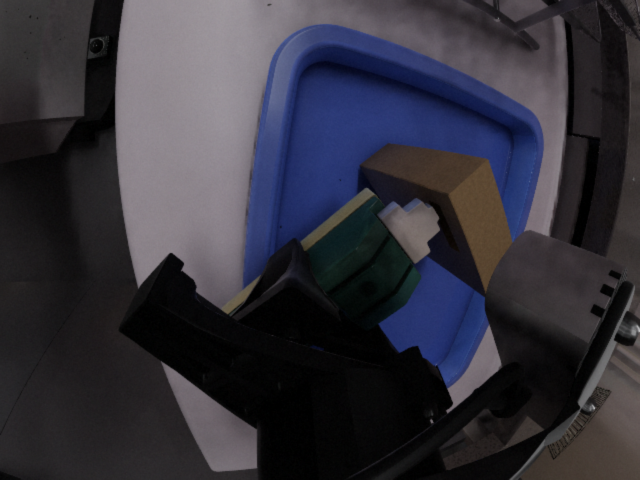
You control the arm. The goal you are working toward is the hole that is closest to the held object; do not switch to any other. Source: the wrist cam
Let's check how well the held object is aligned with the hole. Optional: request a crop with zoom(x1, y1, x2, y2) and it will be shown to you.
zoom(260, 70, 470, 280)
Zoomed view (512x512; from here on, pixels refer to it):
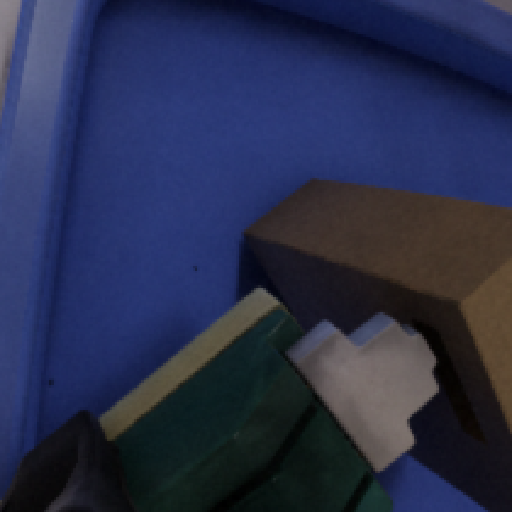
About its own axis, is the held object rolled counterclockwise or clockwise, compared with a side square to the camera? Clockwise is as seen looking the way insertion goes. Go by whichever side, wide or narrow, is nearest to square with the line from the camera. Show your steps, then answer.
Across its leading end, its midline runs from (411,325) to (432,357)
Square to the camera, that would run from (408,324) to (435,359)
So it's rolled about 31° clockwise
Answer: clockwise
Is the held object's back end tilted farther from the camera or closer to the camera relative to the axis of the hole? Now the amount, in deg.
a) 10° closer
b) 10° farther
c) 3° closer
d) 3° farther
b
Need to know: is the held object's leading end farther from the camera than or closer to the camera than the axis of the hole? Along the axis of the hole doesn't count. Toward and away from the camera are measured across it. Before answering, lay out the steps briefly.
Leading end at (422,341), hole at (451,384)
Gap along the axis ≈ 2.8 mm
Pushed straight in, it lands at (431,333)
Its miss has a component of 17.1 px closer to the camera
Scale that way ≈ 1.66 px/mm
Offset = 17.1 / 1.66 = 10.3 mm
Answer: closer
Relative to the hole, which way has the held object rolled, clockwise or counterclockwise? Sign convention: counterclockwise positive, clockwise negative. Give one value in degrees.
4
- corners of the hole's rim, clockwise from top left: (410,317), (436,328), (488,446), (463,431)
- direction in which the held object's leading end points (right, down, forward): [0.76, -0.62, -0.17]
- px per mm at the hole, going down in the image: 4.5
